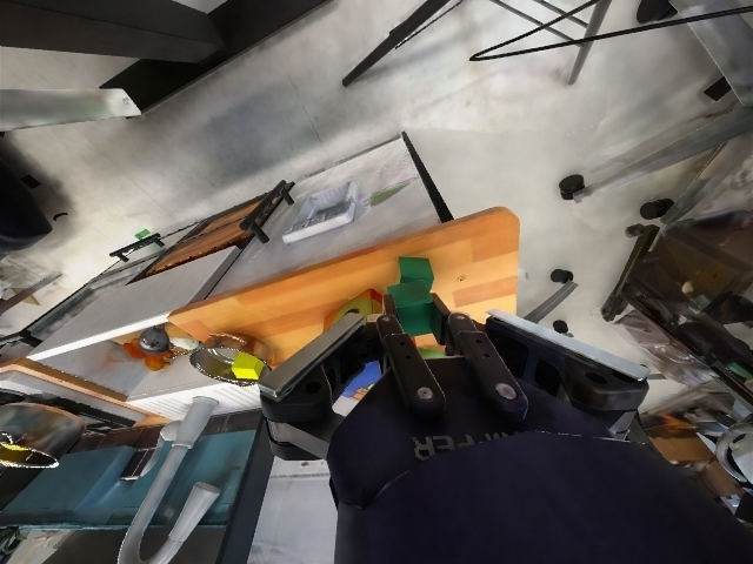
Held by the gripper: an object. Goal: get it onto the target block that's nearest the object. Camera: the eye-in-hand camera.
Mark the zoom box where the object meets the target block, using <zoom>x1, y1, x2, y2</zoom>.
<zoom>360, 240, 480, 360</zoom>
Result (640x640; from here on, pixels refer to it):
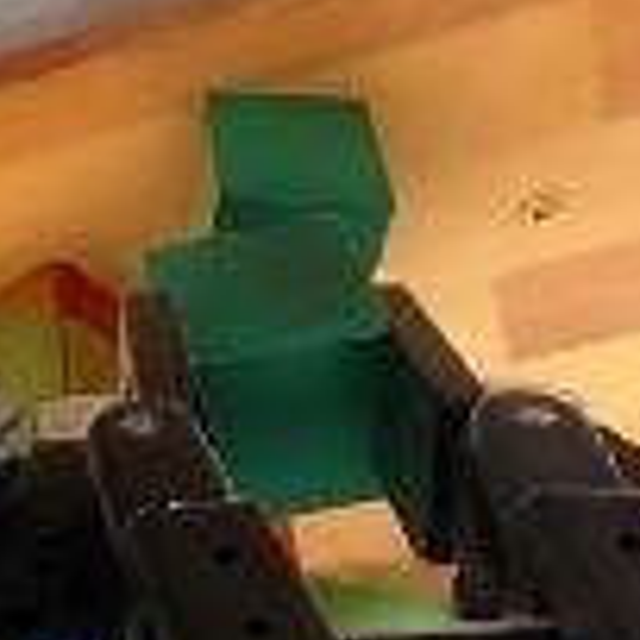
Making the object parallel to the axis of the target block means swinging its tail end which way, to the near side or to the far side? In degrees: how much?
far side, 10°
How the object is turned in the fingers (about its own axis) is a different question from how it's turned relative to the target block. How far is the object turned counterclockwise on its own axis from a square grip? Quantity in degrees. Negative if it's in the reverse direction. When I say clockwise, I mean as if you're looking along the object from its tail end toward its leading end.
9
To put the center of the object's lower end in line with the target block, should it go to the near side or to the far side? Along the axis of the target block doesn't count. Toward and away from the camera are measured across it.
far side
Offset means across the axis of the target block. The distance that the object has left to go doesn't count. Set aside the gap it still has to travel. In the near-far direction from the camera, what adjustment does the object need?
Move it farther from the camera.
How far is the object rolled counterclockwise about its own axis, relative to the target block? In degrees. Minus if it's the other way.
13
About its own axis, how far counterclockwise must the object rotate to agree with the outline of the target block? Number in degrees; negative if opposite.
-13
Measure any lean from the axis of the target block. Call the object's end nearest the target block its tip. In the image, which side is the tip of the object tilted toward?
Left
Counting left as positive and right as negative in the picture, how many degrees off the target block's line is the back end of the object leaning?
-6°
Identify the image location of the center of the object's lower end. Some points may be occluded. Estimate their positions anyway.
[248, 311]
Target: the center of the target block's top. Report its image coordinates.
[292, 265]
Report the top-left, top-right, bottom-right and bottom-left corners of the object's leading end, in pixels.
[140, 248], [338, 213], [347, 369], [165, 401]
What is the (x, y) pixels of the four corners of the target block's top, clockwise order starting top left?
[217, 194], [400, 204], [359, 329], [193, 322]
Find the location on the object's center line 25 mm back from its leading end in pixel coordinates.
[283, 418]
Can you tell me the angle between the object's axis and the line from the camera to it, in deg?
37°
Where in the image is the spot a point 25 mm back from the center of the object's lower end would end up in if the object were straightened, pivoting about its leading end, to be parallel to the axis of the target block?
[266, 443]
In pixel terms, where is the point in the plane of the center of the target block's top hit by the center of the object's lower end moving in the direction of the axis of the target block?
[236, 228]
